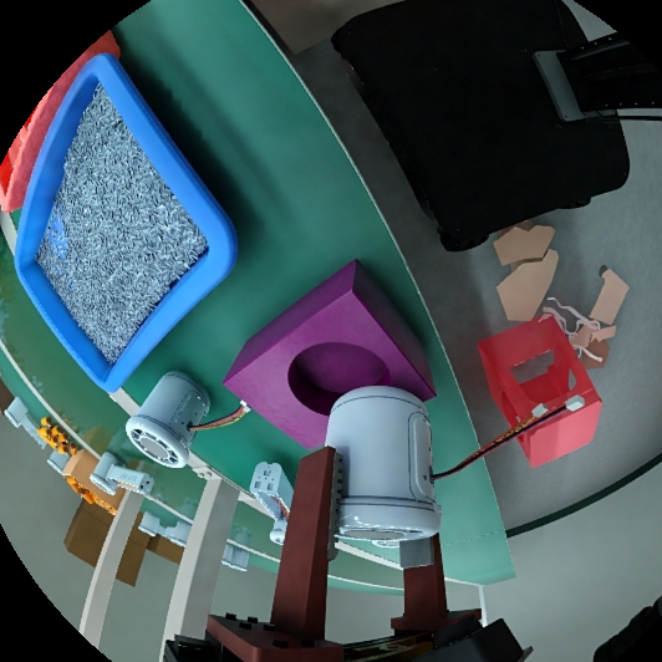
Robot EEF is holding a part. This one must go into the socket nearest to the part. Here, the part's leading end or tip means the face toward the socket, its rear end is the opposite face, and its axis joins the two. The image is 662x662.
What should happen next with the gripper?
Swing the part's rear end 2 degrees right and 9 degrees toward the camera, pivoting on its leading end. Move the part 21.4 mm left and 15.0 mm toward the camera. Then slide it straight in.
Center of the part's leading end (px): (379, 412)
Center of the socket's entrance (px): (338, 384)
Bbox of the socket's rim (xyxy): [287, 342, 391, 417]
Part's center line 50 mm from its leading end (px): (375, 505)
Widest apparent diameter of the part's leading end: 91 px
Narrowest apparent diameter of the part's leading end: 49 px
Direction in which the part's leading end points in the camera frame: [0.07, -0.69, 0.72]
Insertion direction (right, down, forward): [0.03, -0.58, 0.82]
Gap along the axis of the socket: 4.1 mm
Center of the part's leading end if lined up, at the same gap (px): (338, 390)
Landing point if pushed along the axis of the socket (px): (379, 406)
